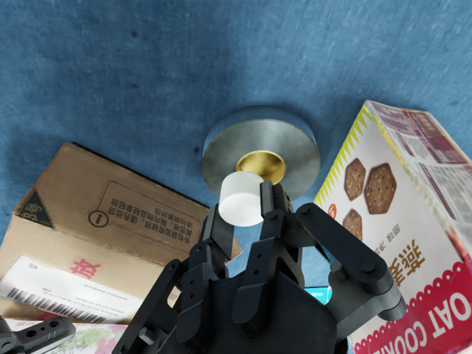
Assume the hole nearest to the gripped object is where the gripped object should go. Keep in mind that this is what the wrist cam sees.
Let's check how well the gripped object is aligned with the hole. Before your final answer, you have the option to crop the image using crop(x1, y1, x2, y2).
crop(140, 100, 300, 260)
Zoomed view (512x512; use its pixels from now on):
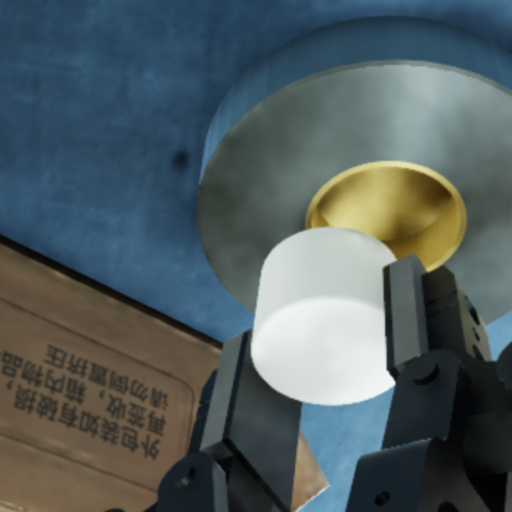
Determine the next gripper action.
Move the gripped object 13.1 mm right and 2.2 mm closer to the camera. Then slide it straight in.
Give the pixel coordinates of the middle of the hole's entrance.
(385, 225)
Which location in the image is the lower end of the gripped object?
(330, 276)
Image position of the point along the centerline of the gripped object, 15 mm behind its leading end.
(331, 326)
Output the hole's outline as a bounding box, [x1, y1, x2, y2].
[312, 166, 460, 278]
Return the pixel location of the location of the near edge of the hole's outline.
(384, 166)
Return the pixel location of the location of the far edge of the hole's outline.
(387, 278)
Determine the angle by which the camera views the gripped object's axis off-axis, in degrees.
44
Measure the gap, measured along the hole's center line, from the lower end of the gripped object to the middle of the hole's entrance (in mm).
13.9
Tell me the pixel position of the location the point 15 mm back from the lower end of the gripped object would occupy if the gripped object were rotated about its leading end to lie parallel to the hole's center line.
(331, 325)
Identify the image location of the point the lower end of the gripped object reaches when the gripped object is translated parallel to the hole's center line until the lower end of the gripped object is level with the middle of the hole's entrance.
(329, 235)
